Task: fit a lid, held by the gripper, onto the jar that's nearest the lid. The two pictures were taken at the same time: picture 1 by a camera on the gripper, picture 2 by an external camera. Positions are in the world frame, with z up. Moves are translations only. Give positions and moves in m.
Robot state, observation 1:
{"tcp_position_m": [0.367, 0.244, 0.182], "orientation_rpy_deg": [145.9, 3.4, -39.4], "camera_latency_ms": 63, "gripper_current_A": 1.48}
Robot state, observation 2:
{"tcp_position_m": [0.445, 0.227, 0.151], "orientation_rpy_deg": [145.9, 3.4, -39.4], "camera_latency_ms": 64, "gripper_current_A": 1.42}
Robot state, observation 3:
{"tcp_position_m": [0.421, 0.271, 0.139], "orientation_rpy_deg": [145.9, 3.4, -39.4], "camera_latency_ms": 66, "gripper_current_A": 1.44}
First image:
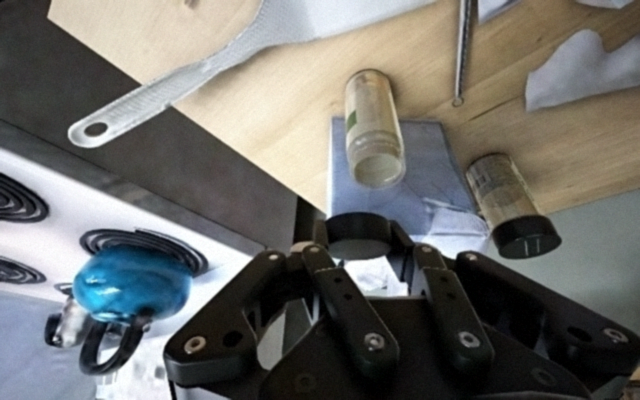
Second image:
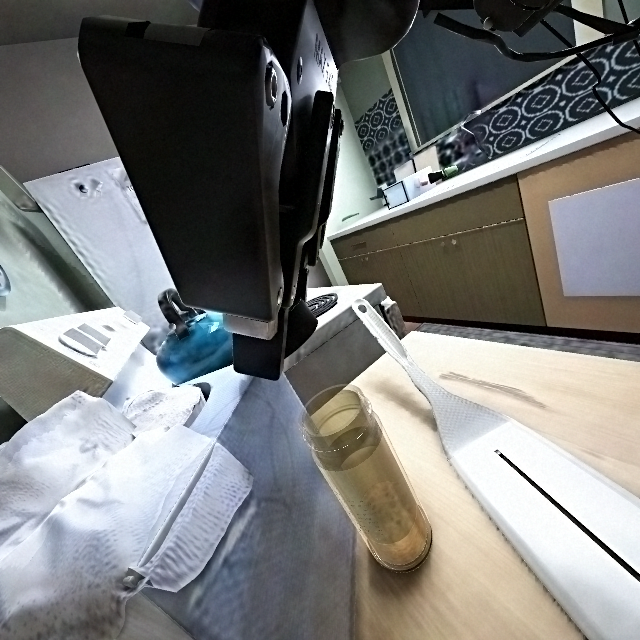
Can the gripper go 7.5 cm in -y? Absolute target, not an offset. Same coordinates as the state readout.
[0.421, 0.196, 0.139]
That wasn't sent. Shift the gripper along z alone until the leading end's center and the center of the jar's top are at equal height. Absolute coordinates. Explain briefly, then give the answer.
Now at [0.421, 0.271, 0.139]
Move by [0.000, 0.000, -0.035]
x: 0.421 + 0.000 = 0.421
y: 0.271 + 0.000 = 0.271
z: 0.139 - 0.035 = 0.104
=> [0.421, 0.271, 0.104]
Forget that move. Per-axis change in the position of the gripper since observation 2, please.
[-0.024, 0.044, -0.012]
